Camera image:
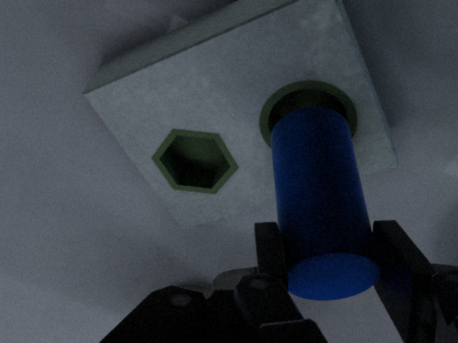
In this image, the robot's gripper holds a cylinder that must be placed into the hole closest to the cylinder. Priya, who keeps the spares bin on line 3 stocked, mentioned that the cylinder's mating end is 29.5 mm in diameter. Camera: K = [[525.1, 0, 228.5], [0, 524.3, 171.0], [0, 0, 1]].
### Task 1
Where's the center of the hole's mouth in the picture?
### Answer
x=307, y=123
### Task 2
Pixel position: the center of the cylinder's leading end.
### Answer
x=309, y=135
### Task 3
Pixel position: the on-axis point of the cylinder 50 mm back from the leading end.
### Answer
x=327, y=249
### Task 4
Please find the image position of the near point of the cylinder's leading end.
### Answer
x=309, y=106
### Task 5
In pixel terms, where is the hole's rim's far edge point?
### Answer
x=308, y=155
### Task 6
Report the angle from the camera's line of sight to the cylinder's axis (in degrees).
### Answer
46.4 degrees
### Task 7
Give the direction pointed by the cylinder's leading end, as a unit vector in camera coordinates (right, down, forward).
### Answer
[-0.01, -0.76, 0.65]
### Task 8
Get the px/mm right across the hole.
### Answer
2.7
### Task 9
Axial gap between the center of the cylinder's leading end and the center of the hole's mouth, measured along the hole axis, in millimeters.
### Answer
5.3 mm
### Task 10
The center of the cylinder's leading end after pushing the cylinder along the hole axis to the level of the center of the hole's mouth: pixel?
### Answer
x=309, y=127
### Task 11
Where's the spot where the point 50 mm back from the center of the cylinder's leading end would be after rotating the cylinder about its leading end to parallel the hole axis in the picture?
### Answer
x=312, y=228
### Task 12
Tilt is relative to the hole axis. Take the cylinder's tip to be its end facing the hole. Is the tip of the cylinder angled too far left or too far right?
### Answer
Too far left
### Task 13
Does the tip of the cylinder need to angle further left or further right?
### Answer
Further right
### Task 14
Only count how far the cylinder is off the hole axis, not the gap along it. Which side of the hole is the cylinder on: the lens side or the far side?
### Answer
the far side
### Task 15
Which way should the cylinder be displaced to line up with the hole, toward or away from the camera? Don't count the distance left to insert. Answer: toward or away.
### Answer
toward
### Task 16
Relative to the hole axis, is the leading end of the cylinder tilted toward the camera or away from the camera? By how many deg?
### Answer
toward, 12.1 degrees
